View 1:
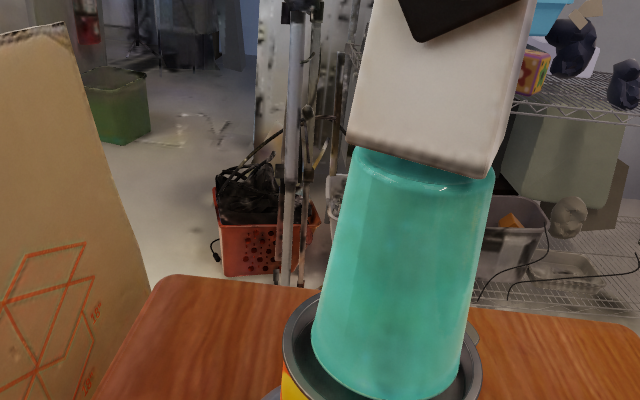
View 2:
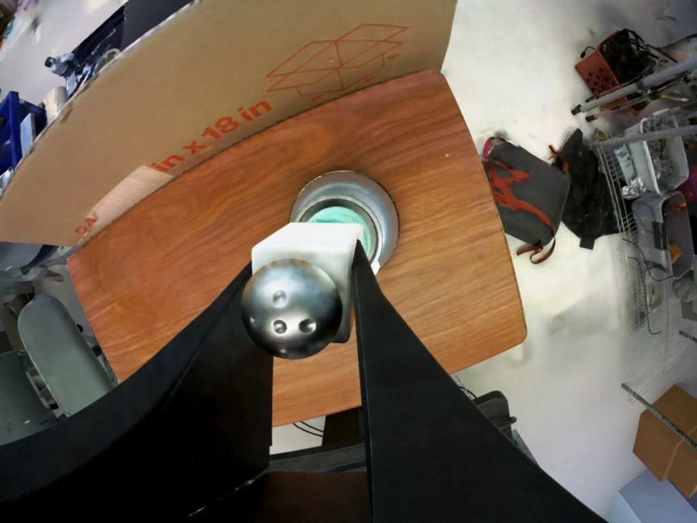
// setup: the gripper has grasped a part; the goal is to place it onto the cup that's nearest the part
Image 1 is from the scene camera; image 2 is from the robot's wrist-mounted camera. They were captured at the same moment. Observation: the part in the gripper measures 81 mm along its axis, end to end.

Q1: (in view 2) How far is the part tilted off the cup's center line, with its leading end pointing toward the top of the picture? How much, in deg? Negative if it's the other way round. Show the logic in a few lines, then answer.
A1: Leading end at [325, 259]
50 mm back along its center line: [305, 288]
If it were straight, that would be at [307, 286]
The difference has a component of 2.0 px toward the bottom of the picture
At about 3.06 px/mm, that's 2.0 / 3.06 = 0.7 mm
Its back end leans asin(0.7 / 50) = 1° that way, so its leading end points toward the top of the picture
So: +1
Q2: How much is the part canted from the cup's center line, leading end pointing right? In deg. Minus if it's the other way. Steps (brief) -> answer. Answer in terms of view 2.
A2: Leading end at [325, 259]
50 mm back along its center line: [305, 288]
If it were straight, that would be at [307, 286]
The difference has a component of 2.4 px left
At about 3.12 px/mm, that's 2.4 / 3.12 = 0.8 mm
Its back end leans asin(0.8 / 50) = 1° that way, so its leading end points right
So: +1
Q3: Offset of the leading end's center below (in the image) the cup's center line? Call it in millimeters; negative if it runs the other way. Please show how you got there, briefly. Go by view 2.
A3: Leading end at [325, 259], cup at [325, 257]
Gap along the axis ≈ 4.7 mm
Pushed straight on, it lands at [326, 257]
Its miss has a component of 0.3 px toward the bottom of the picture
Scale that way ≈ 2.03 px/mm
Offset = 0.3 / 2.03 = 0.1 mm
So: +0.1
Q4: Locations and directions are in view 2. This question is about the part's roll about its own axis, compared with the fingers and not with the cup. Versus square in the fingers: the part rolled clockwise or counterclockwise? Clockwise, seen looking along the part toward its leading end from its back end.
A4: clockwise
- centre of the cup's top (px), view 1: [424, 156]
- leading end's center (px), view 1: [428, 140]
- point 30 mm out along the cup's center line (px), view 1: [448, 42]
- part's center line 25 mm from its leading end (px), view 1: [450, 44]
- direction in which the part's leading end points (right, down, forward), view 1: [-0.11, 0.87, 0.48]
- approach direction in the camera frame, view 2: [0.04, -0.18, 0.98]
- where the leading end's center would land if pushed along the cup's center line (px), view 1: [424, 156]
